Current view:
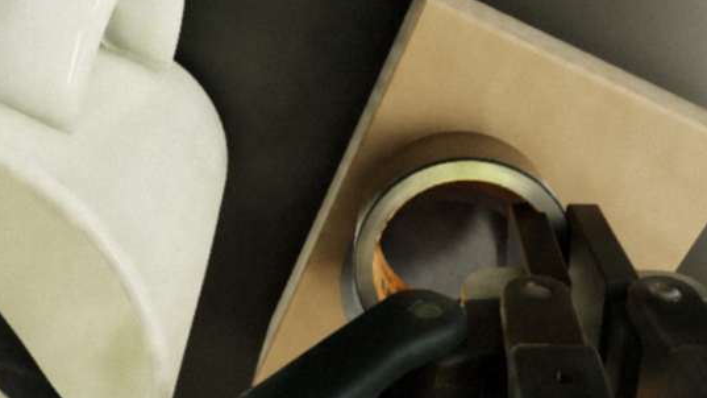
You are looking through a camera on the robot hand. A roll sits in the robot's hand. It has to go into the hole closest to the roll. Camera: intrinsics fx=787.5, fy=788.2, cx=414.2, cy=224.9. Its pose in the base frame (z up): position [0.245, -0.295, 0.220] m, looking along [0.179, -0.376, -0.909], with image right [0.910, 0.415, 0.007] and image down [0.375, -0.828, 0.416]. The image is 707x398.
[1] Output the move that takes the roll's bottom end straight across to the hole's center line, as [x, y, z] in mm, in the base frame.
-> [7.2, -18.5, 0.0]
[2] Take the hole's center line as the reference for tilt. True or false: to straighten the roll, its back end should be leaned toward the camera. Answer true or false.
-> false
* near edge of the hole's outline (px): [438, 201]
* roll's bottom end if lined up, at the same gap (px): [449, 298]
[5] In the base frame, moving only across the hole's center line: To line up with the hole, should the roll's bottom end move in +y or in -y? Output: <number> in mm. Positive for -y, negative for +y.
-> 18.5
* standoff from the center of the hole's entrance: 4.8 mm
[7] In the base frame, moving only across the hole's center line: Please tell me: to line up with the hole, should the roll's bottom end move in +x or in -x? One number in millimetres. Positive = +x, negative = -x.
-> 7.2
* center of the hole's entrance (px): [448, 288]
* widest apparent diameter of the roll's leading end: 196 px
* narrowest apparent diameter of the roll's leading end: 183 px
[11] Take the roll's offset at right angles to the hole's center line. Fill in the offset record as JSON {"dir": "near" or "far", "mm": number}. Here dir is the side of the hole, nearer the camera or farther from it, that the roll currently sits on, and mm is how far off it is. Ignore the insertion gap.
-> {"dir": "near", "mm": 19.5}
